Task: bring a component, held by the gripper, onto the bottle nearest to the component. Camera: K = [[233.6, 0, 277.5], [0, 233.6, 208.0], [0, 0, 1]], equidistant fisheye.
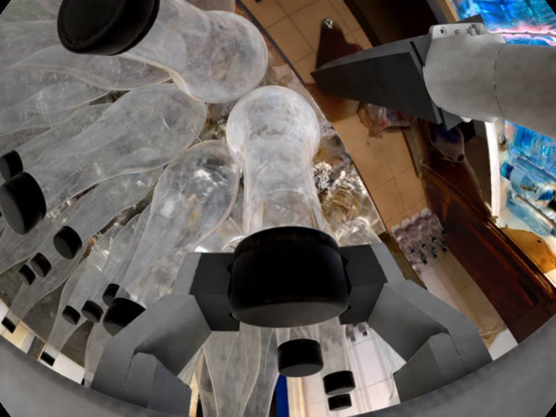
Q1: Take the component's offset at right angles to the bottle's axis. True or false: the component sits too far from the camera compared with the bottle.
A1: False
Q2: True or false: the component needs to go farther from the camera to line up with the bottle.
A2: True
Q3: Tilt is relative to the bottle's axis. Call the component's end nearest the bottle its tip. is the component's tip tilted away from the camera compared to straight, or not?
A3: no
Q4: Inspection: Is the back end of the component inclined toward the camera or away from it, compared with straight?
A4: The back end is inclined 19° away from the camera.
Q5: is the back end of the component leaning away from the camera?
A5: yes
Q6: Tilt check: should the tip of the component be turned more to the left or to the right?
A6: left
